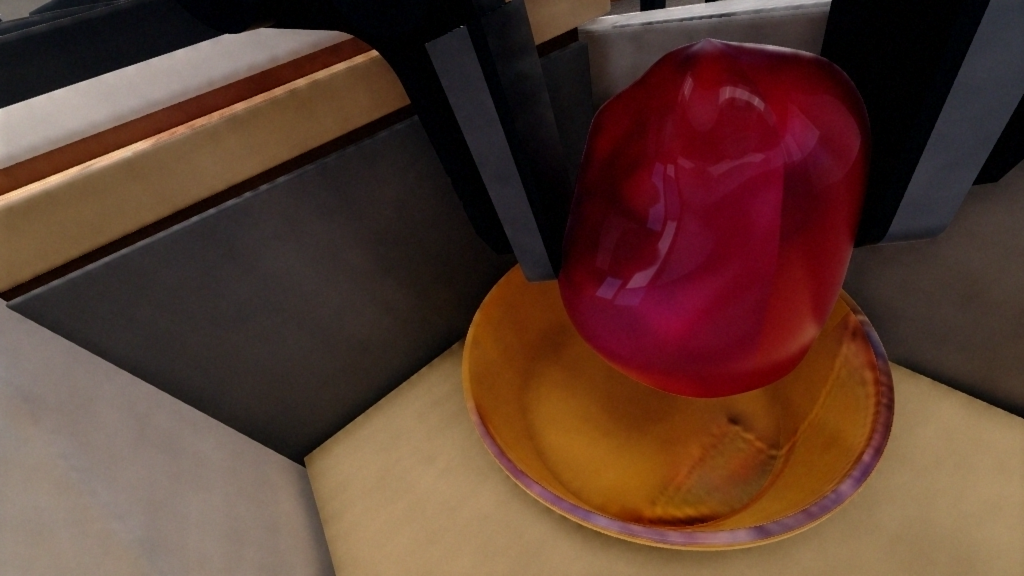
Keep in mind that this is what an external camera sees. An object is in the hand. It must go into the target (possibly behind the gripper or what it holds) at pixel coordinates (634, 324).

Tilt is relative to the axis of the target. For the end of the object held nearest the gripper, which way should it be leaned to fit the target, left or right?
left
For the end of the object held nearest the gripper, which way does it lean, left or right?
right
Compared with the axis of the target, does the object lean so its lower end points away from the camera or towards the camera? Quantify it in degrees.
4° towards
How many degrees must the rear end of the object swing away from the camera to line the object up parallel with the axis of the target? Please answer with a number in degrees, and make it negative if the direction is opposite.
-4
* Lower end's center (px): (675, 301)
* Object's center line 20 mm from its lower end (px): (690, 209)
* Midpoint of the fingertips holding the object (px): (682, 202)
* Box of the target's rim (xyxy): [469, 223, 875, 528]
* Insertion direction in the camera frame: [0.26, 0.71, 0.66]
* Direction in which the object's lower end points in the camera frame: [0.19, 0.75, 0.63]
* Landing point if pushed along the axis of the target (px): (673, 333)
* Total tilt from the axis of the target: 5°
